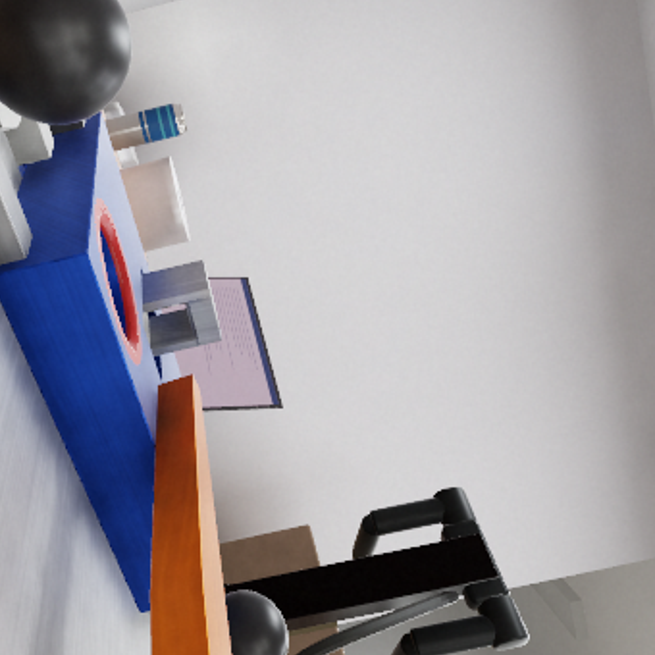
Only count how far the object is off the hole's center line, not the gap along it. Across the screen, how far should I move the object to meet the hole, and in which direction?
1 mm to the left
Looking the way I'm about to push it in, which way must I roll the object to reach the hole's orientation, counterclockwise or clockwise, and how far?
Clockwise, 7°.
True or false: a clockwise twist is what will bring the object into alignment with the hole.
True
